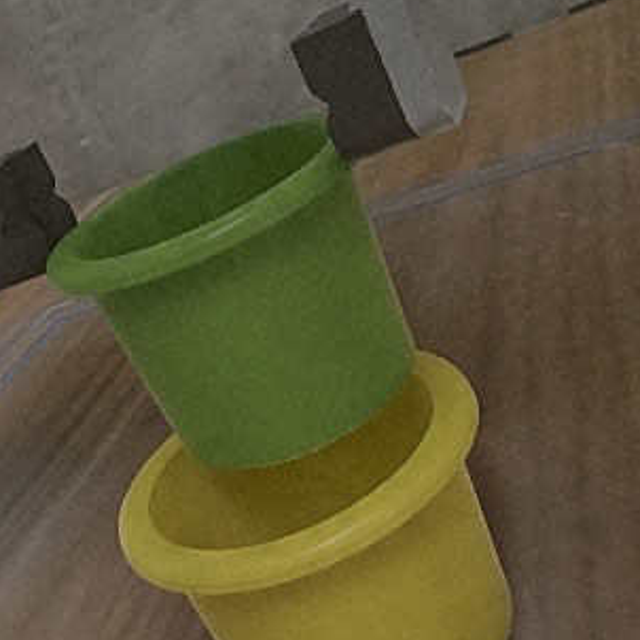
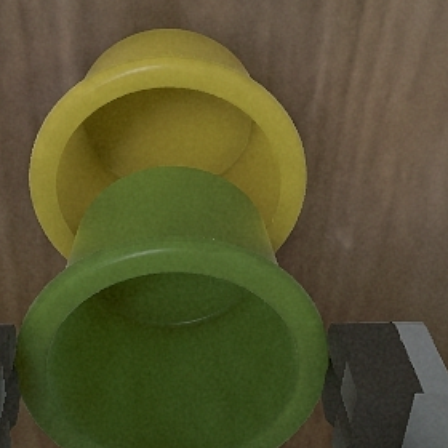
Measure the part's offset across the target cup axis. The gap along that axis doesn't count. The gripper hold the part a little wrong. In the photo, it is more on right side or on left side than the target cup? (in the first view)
Right side
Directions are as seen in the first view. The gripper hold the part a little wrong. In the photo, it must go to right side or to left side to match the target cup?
Left side
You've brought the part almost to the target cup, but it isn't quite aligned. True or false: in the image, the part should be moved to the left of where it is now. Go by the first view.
True
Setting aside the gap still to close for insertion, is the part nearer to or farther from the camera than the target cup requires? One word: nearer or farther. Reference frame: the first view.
farther
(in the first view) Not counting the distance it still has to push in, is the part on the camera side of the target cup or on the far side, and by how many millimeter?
On the far side, 12.1 mm.
